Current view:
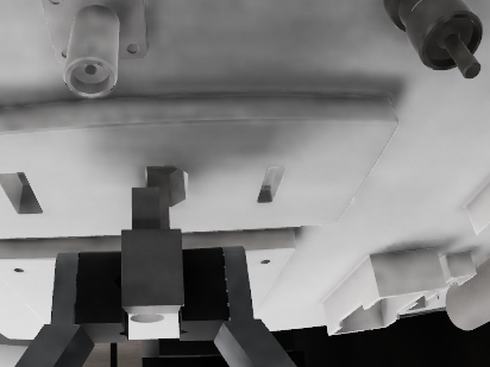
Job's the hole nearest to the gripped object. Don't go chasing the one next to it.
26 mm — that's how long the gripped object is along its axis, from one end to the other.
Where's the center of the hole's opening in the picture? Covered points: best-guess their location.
(166, 188)

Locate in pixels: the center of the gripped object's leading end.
(150, 200)

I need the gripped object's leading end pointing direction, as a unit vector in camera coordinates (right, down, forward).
[-0.02, -0.94, 0.33]

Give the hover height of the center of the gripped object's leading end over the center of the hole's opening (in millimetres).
5.2 mm

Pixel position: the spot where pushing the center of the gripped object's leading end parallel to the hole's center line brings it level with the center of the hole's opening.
(149, 181)

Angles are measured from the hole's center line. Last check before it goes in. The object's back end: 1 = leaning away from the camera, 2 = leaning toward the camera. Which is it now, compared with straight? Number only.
1

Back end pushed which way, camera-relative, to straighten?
Toward the camera.

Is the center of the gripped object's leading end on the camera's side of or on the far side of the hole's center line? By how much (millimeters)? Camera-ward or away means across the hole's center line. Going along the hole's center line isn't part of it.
Camera's side, 3.3 mm

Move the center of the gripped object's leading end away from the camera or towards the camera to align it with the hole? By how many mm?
Away, 3.3 mm
